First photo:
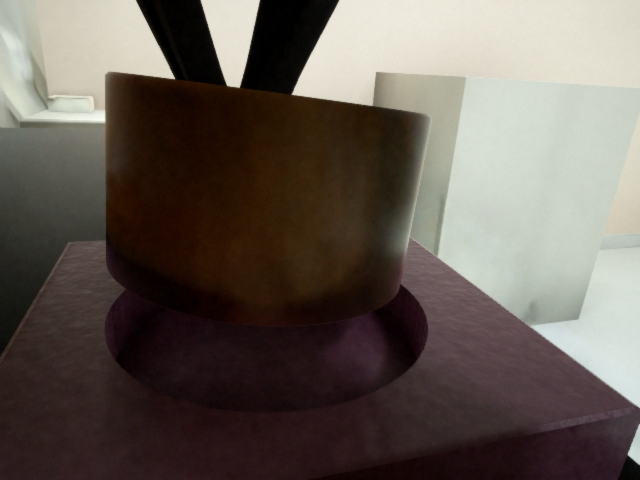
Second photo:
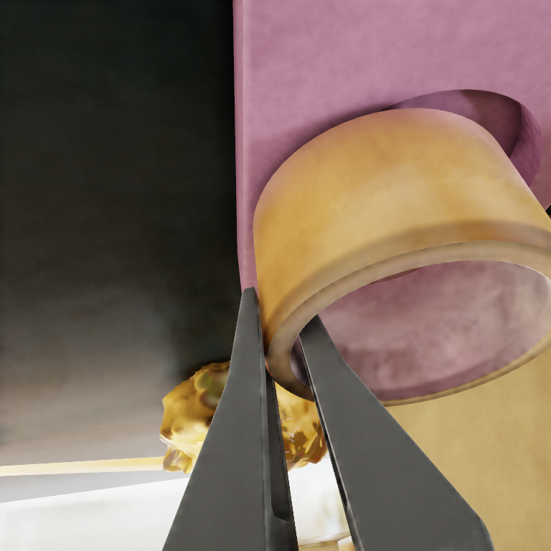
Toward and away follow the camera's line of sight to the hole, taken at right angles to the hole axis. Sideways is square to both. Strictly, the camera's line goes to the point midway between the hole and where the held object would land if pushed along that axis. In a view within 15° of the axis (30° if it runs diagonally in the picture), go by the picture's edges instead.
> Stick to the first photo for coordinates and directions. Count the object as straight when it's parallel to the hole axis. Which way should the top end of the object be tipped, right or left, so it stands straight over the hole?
It should be tipped left.
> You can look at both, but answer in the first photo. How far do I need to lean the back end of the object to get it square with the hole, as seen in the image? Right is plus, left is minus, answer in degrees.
-4°
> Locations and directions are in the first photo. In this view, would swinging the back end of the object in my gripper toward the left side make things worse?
No
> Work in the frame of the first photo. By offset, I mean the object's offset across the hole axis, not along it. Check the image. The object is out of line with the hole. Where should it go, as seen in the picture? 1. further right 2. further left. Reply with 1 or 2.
1
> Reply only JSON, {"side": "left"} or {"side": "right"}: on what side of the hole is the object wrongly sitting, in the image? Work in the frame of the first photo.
{"side": "left"}
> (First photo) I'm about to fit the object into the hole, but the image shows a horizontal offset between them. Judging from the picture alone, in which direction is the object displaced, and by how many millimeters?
Left, 4 mm.
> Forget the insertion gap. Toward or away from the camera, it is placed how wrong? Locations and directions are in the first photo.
Too far away from the camera
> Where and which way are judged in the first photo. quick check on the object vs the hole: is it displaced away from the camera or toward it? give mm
away from the camera, 14 mm
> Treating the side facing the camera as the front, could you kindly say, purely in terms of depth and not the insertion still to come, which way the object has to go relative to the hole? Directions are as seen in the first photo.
Toward the front
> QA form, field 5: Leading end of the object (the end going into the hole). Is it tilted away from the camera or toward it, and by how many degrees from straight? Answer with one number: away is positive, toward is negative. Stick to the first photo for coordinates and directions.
-3°
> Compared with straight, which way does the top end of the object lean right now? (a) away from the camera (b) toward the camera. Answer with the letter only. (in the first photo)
a
